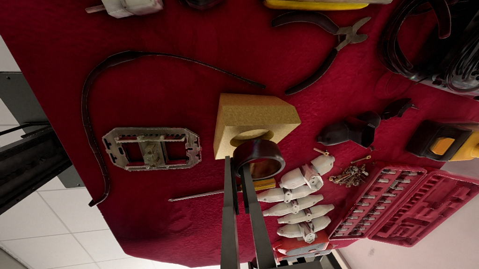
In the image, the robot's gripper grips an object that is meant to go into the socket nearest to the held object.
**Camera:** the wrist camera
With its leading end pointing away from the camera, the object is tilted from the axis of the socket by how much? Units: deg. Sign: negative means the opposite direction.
17

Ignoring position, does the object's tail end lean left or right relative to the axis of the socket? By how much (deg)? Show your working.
Leading end at (256, 153)
10 mm back along its center line: (258, 162)
If it were straight, that would be at (258, 163)
The difference has a component of 0.1 px left
At about 1.1 px/mm, that's 0.1 / 1.1 = 0.1 mm
Its tail end leans asin(0.1 / 10) = 1° that way, so its leading end points right
Final answer: 1° left

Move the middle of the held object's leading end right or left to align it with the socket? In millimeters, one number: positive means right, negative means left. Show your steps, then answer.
Leading end at (256, 153), socket at (252, 139)
Gap along the axis ≈ 16.7 mm
Pushed straight in, it lands at (252, 137)
Its miss has a component of 0.6 px right
Scale that way ≈ 0.99 px/mm
Offset = 0.6 / 0.99 = 0.6 mm
Final answer: -0.6

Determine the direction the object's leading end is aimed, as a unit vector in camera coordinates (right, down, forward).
[-0.12, -0.74, 0.66]

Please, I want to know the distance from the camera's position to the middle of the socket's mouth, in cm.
14.6 cm
